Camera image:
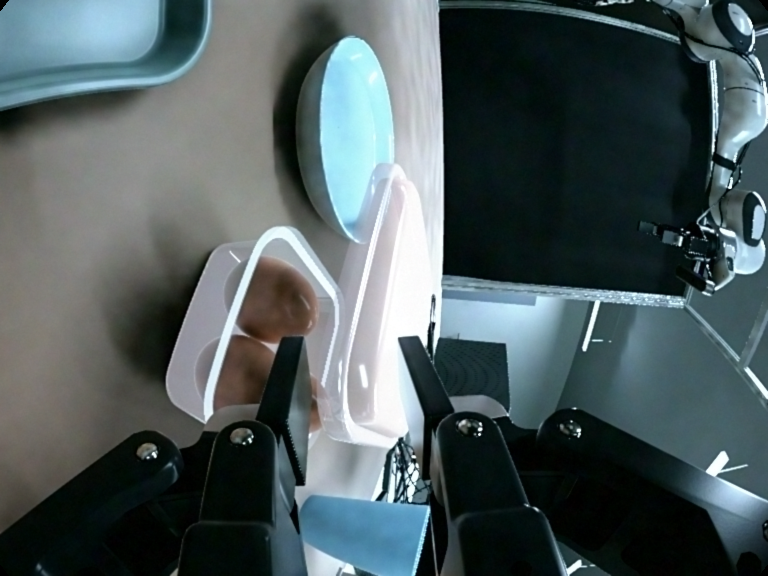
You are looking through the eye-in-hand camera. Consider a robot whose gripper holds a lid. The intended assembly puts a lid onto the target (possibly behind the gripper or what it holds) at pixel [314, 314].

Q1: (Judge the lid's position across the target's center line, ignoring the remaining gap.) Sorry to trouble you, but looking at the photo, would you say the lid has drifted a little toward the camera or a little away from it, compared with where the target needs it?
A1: toward
